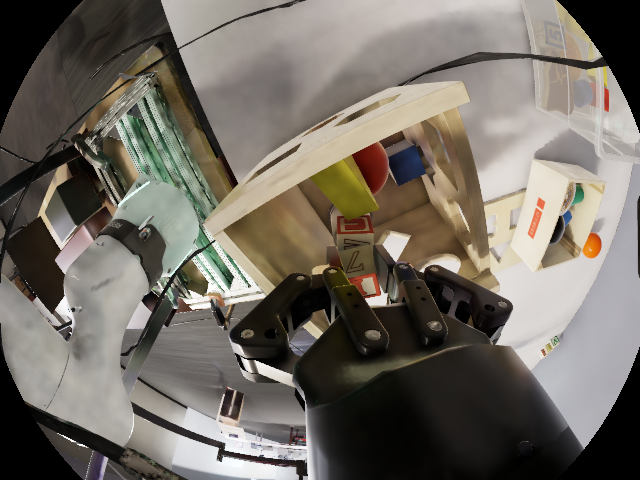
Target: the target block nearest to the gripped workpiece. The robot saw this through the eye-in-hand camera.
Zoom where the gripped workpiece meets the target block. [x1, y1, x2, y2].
[310, 220, 410, 320]
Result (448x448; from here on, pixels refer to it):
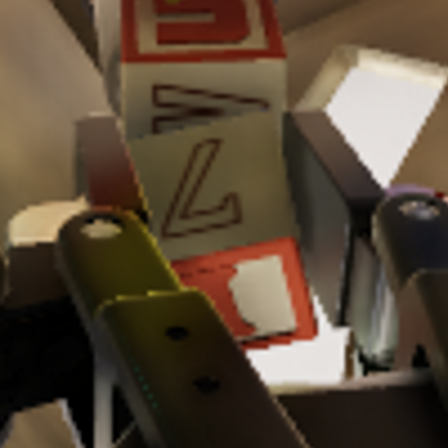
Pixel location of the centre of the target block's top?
(204, 128)
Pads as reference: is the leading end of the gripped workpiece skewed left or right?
right
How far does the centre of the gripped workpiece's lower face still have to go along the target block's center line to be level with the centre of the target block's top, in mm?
3 mm
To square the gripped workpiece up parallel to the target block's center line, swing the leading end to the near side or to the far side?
far side
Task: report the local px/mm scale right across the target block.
5.4
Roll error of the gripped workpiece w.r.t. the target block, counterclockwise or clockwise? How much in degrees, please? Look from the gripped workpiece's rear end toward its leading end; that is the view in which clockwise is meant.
counterclockwise, 14°
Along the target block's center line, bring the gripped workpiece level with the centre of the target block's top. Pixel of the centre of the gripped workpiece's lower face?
(206, 170)
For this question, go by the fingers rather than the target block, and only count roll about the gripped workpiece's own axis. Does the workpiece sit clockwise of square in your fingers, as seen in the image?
No
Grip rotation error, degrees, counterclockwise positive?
+19°
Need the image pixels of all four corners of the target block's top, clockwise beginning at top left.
(119, 62), (289, 56), (280, 189), (125, 194)
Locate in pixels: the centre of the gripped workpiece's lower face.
(207, 180)
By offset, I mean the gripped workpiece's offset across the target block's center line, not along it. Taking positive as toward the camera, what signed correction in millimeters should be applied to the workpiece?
+10 mm
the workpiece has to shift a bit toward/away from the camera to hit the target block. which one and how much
toward, 10 mm
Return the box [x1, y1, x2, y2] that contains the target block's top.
[119, 56, 289, 194]
